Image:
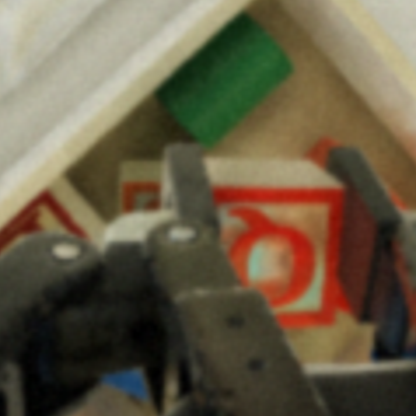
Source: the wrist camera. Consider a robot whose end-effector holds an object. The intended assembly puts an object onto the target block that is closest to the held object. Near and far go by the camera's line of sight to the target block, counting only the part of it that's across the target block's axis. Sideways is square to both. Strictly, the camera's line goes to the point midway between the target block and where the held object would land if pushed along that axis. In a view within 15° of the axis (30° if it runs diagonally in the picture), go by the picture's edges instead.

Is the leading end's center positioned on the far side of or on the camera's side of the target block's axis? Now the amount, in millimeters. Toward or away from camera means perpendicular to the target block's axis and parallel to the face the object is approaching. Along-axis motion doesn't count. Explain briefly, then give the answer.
Leading end at (245, 221), target block at (174, 233)
Gap along the axis ≈ 34.5 mm
Pushed straight on, it lands at (223, 189)
Its miss has a component of 18.4 px towards the camera
Scale that way ≈ 3.47 px/mm
Offset = 18.4 / 3.47 = 5.3 mm
Answer: camera's side, 5.3 mm

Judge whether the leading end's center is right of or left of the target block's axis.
right

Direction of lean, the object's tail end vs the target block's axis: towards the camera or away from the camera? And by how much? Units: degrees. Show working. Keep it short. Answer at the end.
Leading end at (245, 221)
20 mm back along its center line: (261, 245)
If it were straight, that would be at (261, 245)
The difference has a component of 0.1 px away from the camera
At about 4.43 px/mm, that's 0.1 / 4.43 = 0.0 mm
Its tail end leans asin(0.0 / 20) = 0° that way
Answer: 0°

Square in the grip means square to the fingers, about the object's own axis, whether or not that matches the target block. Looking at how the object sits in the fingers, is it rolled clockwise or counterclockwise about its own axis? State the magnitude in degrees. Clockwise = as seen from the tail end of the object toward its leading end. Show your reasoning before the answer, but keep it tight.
Across its leading end, its midline runs from (181, 220) to (307, 221)
Square in the fingers, that would run from (181, 221) to (307, 221)
So it's rolled about 0°
Answer: 0°

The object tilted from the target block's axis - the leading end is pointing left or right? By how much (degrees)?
0°

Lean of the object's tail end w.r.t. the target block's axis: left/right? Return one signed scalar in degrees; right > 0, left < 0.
0
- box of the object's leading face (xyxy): [178, 156, 311, 282]
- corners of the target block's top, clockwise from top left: (121, 179), (230, 181), (225, 284), (119, 283)
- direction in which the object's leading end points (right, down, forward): [-0.05, -0.07, 1.00]
